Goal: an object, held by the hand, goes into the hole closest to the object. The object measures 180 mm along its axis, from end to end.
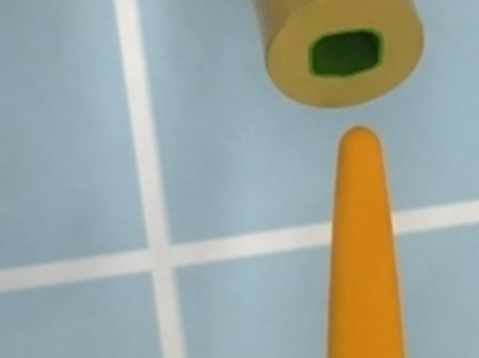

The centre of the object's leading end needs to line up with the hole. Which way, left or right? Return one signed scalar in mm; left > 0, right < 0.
-0.6

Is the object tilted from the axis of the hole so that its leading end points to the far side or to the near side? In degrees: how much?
4 degrees to the near side

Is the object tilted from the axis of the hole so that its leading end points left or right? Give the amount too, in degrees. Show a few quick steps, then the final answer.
Leading end at (359, 128)
20 mm back along its center line: (363, 309)
If it were straight, that would be at (402, 294)
The difference has a component of 41.4 px left
At about 11.09 px/mm, that's 41.4 / 11.09 = 3.7 mm
Its rear end leans asin(3.7 / 20) = 11° that way, so its leading end points right
Answer: 11 degrees right

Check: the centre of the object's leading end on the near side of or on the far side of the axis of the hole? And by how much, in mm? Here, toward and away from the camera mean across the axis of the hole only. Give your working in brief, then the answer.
Leading end at (359, 128), hole at (345, 54)
Gap along the axis ≈ 7.7 mm
Pushed straight in, it lands at (344, 72)
Its miss has a component of 16.7 px to the far side
Scale that way ≈ 6.7 px/mm
Offset = 16.7 / 6.7 = 2.5 mm
Answer: 2.5 mm to the far side

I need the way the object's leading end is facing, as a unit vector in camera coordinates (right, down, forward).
[0.03, -0.81, 0.58]

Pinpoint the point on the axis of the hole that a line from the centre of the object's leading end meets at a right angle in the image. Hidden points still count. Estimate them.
(360, 111)

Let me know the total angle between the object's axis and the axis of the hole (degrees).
12
